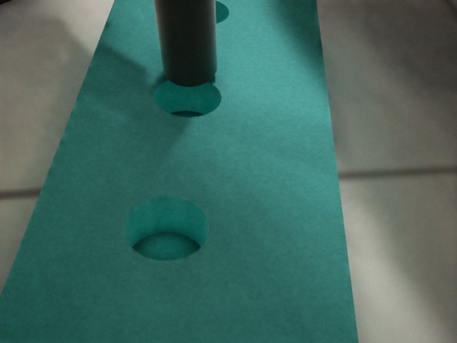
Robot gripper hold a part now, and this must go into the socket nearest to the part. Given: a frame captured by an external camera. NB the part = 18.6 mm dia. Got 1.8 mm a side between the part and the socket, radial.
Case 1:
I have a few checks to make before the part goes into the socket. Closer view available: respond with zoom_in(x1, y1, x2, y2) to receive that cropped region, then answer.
zoom_in(90, 0, 280, 190)
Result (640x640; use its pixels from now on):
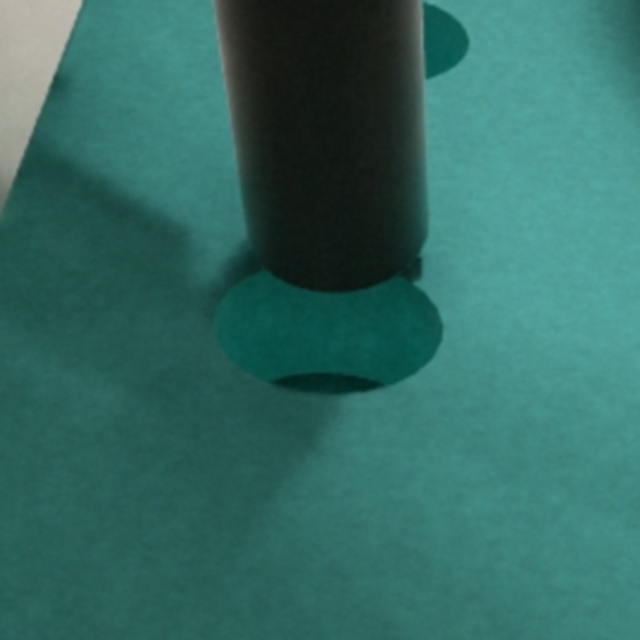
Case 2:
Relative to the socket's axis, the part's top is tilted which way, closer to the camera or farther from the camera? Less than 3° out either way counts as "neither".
closer
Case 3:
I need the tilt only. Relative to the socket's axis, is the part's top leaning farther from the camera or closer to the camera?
closer
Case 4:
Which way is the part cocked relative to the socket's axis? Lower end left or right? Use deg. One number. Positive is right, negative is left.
+4.7
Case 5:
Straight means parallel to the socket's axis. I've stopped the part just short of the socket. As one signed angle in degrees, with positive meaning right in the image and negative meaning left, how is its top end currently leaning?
-4.7°
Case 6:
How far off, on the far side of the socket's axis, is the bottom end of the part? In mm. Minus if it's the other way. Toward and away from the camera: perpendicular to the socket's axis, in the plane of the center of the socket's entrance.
+13.5
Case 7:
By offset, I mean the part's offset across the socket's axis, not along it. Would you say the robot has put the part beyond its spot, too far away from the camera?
Yes
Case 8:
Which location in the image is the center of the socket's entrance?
[329, 324]
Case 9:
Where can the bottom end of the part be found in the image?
[338, 225]
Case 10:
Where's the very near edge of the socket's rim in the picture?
[327, 394]
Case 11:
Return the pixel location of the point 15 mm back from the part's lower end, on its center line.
[328, 116]
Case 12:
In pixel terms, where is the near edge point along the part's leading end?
[338, 294]
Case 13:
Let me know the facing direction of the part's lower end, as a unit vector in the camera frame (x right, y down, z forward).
[0.01, 0.55, 0.83]
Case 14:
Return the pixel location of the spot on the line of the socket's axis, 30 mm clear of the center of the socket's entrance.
[336, 46]
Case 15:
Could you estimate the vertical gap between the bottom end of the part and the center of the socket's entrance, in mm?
2.7
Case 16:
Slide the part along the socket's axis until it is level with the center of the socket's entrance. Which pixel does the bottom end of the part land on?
[337, 247]
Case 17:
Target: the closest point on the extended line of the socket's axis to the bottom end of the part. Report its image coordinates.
[329, 301]
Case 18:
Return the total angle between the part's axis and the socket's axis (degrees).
14.5
